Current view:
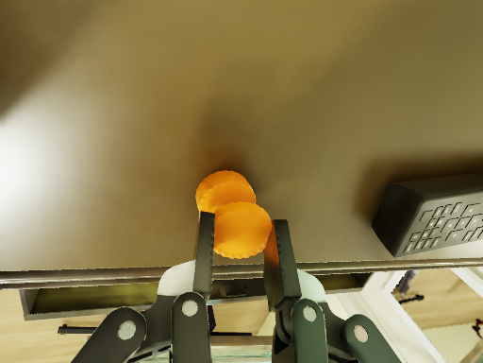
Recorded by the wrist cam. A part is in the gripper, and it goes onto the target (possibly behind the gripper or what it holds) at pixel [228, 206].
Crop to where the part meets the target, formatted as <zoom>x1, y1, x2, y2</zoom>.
<zoom>180, 160, 290, 270</zoom>
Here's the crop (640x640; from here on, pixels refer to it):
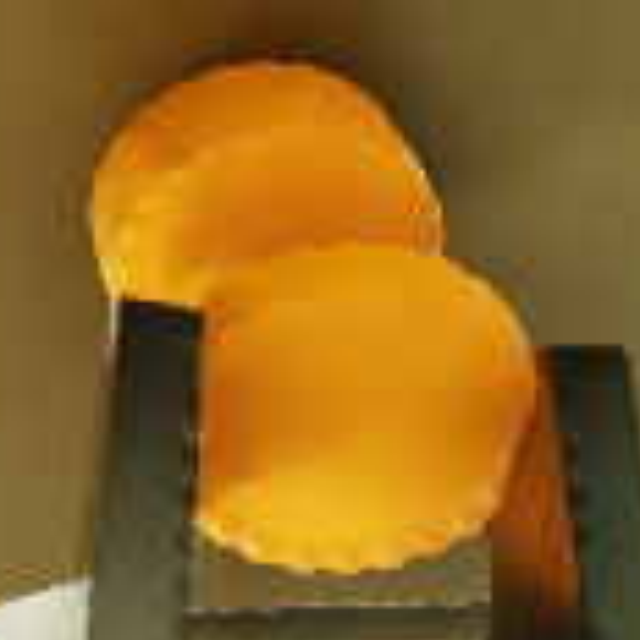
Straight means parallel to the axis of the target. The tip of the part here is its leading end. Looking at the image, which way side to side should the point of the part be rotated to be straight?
Left
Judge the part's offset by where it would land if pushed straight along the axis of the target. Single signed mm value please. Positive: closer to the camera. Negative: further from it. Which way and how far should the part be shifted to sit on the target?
1.1
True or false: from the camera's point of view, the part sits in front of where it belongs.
False
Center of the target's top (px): (281, 270)
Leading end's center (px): (344, 387)
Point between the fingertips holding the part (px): (349, 381)
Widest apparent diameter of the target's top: 342 px
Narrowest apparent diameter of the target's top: 260 px
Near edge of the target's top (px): (231, 139)
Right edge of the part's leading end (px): (525, 340)
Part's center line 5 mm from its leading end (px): (349, 428)
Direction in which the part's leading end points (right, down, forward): [-0.09, -0.54, 0.84]
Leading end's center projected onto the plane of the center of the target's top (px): (300, 272)
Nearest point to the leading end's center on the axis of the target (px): (324, 385)
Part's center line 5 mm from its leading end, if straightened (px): (360, 427)
